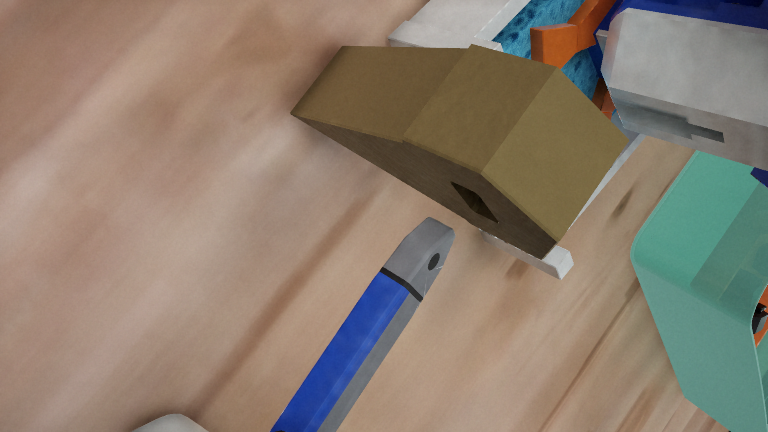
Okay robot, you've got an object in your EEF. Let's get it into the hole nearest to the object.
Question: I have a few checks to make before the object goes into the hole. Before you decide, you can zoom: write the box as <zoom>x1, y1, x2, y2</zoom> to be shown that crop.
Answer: <zoom>280, 162, 550, 432</zoom>
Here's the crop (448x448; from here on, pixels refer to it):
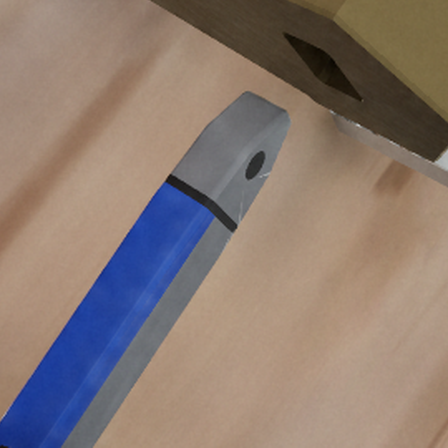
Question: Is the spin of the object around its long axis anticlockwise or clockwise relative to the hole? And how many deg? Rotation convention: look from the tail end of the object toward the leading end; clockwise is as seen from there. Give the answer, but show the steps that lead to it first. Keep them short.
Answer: Across its leading end, its midline runs from (248, 91) to (292, 115)
Matched to the hole, that would run from (250, 93) to (291, 112)
So it's rolled about 12° clockwise
Answer: 12° clockwise
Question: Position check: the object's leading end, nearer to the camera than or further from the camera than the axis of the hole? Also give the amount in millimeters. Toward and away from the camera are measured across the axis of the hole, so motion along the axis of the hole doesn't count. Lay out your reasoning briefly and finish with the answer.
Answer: Leading end at (270, 102), hole at (323, 67)
Gap along the axis ≈ 6.0 mm
Pushed straight in, it lands at (297, 64)
Its miss has a component of 12.7 px further from the camera
Scale that way ≈ 1.82 px/mm
Offset = 12.7 / 1.82 = 7.0 mm
Answer: 7.0 mm further
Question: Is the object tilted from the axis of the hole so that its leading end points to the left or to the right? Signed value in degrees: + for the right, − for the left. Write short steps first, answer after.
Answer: Leading end at (270, 102)
30 mm back along its center line: (135, 304)
If it were straight, that would be at (128, 299)
The difference has a component of 7.9 px to the right
At about 8.24 px/mm, that's 7.9 / 8.24 = 1.0 mm
Its tail end leans asin(1.0 / 30) = 2° that way, so its leading end points to the left
Answer: -2
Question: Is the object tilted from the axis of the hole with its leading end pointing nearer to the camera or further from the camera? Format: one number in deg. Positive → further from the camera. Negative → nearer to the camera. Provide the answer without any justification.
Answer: 1
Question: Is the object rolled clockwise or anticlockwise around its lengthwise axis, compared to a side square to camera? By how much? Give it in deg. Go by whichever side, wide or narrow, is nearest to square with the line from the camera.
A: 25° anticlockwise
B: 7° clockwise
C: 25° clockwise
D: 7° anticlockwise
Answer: A
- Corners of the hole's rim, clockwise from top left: (278, 29), (327, 52), (366, 104), (319, 81)
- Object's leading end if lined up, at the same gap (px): (294, 107)
